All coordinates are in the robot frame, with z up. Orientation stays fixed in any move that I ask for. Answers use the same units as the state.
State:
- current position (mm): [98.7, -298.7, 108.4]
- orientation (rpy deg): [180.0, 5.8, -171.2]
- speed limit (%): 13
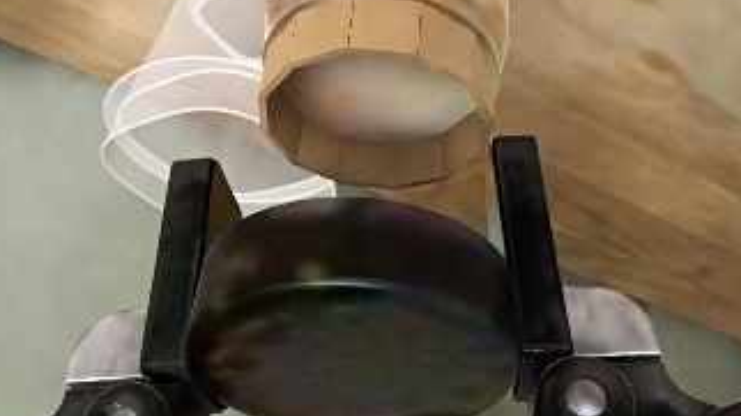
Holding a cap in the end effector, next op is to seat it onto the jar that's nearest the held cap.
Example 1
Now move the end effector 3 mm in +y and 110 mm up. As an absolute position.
[98.7, -295.7, 218.4]
